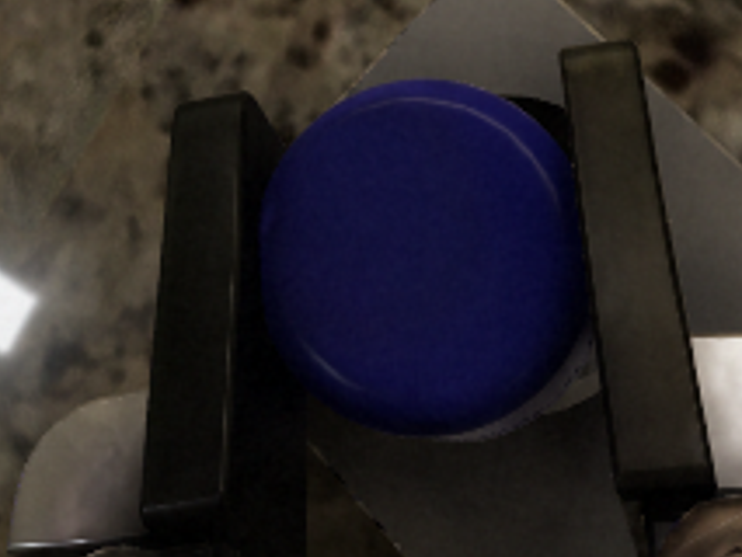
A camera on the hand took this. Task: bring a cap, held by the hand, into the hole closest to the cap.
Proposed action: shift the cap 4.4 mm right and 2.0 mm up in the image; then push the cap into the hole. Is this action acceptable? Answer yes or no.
No. Tilt the cap's rear end 14° down in the image, pivoting on its leading end. Then make that move, and push it straight in.
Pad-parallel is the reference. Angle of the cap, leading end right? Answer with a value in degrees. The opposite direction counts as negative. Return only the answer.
0
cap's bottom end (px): (452,277)
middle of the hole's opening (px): (503,251)
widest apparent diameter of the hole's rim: 327 px
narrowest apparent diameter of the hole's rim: 305 px
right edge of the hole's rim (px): (663,254)
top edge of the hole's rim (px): (498,93)
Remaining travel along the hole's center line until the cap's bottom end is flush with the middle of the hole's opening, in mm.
Can't tell exactly from nearly end-on: roughly 1 to 16 mm. A side view would settle it.
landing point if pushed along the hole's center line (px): (462,269)
